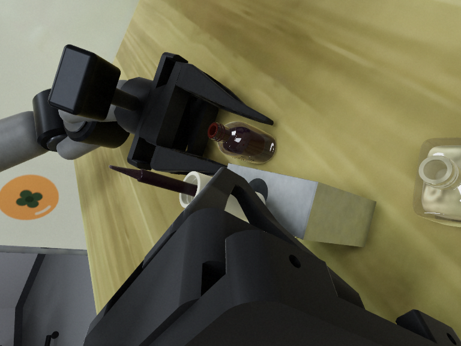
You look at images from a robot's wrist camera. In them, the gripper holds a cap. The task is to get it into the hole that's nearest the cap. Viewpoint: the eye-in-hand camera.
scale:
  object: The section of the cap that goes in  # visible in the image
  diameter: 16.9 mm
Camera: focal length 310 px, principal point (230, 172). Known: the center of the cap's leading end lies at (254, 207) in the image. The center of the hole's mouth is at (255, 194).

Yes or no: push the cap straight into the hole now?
No. Swing the cap's rear end 3° toward the bottom of the picture and 4° to the near side, pivoting on its leading end. Move the cap 7 mm toward the top of the picture and 3 mm to the far side. Then slide it straight in.
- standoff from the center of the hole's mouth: 2 mm
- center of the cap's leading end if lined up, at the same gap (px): (253, 193)
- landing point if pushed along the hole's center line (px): (257, 207)
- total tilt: 5°
